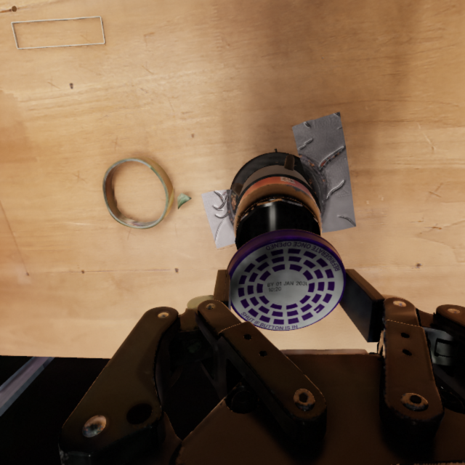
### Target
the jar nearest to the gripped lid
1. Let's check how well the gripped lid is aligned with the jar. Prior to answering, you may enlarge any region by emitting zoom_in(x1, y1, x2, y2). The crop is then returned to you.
zoom_in(220, 160, 410, 350)
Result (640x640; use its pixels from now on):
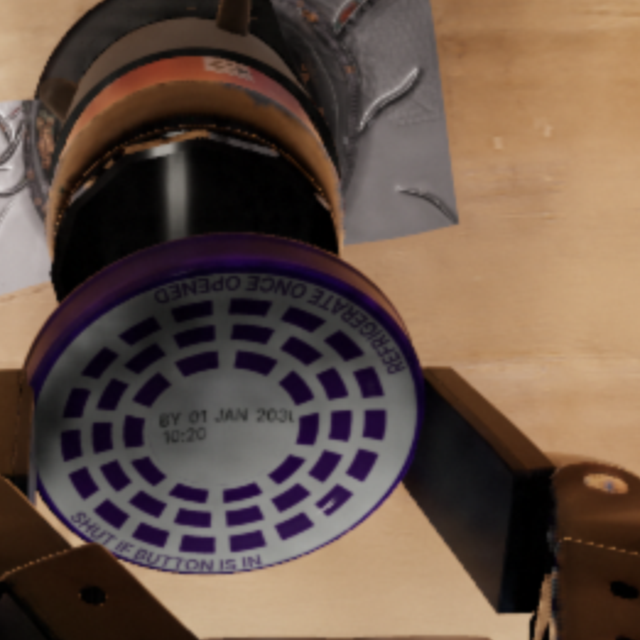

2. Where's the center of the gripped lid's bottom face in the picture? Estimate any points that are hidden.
[214, 403]

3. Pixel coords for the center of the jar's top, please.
[194, 279]

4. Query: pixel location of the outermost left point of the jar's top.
[50, 289]

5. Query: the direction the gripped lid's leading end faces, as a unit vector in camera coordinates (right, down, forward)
[0.00, -0.49, 0.87]

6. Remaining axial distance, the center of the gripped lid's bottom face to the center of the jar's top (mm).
40.7 mm

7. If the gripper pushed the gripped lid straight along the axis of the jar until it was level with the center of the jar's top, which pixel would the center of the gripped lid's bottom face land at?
[206, 309]

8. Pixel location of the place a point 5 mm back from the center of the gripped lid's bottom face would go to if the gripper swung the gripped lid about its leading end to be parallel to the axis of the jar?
[215, 418]

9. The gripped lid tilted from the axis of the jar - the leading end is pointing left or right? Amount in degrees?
6.0 deg left

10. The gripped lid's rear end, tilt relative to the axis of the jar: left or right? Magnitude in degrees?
6.0 deg right

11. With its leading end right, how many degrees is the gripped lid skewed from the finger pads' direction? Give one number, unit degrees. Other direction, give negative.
0.4

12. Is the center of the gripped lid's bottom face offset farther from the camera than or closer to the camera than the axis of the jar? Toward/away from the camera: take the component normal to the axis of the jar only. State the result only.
farther

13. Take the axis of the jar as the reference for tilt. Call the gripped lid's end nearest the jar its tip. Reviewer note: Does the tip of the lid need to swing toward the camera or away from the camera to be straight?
The tip needs to swing 10.7° away from the camera.

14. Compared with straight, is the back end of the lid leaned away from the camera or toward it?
Away from the camera
